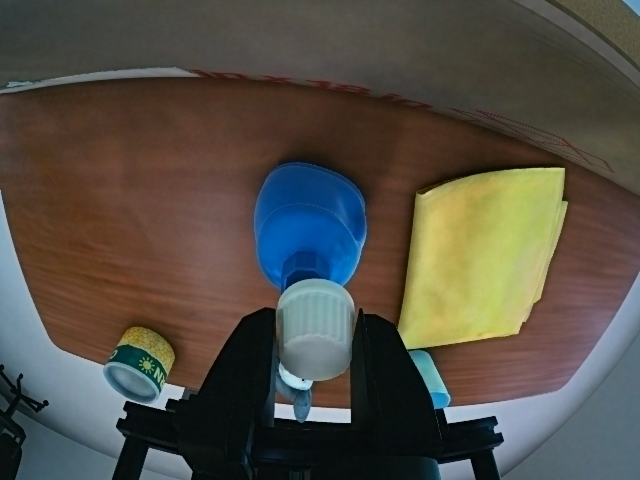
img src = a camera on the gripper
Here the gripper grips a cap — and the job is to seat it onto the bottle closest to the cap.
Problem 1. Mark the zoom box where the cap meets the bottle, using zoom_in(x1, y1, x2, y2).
zoom_in(230, 200, 420, 390)
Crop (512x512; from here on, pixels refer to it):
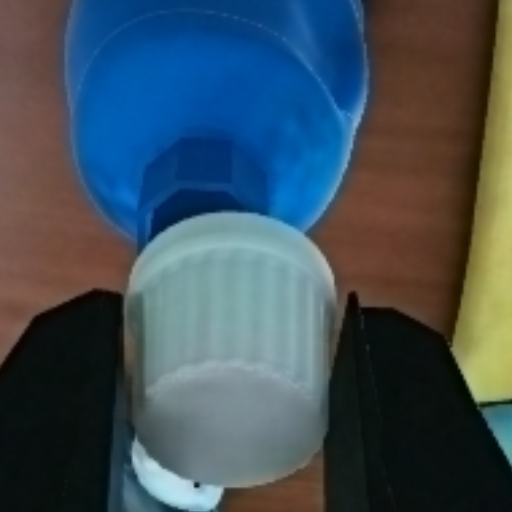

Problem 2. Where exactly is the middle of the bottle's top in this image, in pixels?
[201, 237]

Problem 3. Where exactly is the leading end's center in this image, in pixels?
[231, 292]

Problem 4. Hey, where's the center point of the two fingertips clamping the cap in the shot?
[228, 377]

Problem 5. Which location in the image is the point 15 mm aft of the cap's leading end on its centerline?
[230, 376]

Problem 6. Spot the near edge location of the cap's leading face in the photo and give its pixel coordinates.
[236, 207]

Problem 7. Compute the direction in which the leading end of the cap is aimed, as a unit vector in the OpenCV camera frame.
[0.00, -0.45, 0.89]

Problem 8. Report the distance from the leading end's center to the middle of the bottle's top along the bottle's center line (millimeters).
18.3

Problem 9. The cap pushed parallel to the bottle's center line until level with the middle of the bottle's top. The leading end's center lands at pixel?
[232, 212]

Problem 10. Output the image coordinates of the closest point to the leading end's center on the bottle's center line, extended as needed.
[196, 318]

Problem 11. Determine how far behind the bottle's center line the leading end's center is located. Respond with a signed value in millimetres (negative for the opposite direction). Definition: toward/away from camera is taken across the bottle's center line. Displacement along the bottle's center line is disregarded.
-4.7

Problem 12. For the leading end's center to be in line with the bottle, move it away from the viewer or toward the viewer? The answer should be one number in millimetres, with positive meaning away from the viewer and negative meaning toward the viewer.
4.7
